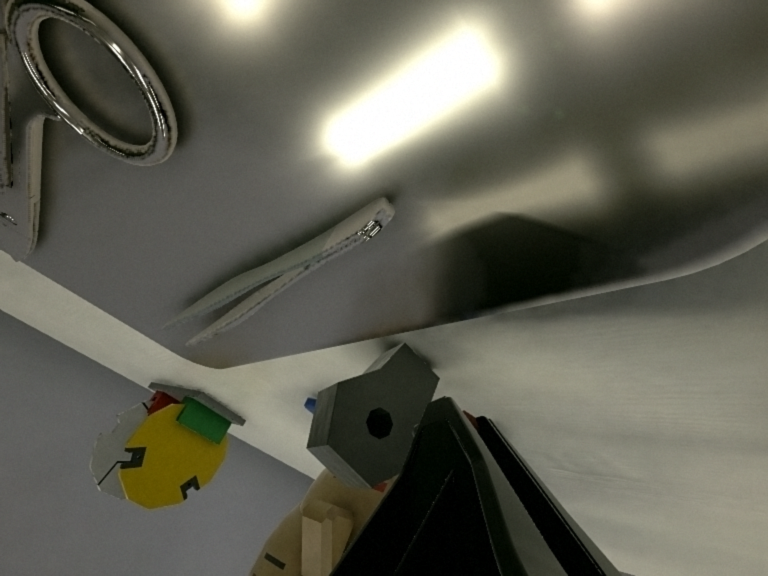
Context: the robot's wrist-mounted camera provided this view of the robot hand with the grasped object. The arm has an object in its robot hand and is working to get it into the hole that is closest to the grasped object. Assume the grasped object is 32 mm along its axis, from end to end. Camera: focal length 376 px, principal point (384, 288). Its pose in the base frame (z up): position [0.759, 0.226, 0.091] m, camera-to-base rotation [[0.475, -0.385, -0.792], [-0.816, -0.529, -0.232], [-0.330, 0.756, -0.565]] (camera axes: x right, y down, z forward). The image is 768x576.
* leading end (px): (413, 432)
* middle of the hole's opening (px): (379, 423)
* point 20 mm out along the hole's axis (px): (402, 418)
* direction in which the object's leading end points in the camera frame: [-0.49, 0.34, 0.81]
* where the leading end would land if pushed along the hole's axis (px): (389, 436)
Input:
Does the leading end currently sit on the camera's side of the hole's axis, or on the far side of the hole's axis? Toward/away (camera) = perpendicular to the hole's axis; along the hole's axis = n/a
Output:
far side
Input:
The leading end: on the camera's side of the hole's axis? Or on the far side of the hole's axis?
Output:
far side
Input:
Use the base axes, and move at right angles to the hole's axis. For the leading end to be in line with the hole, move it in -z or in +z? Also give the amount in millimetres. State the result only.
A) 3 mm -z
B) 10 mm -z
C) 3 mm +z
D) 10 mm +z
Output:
A
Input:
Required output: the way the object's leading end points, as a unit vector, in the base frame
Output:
[-1.00, 0.03, -0.04]
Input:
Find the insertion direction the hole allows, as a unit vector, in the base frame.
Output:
[-1.00, 0.00, 0.00]
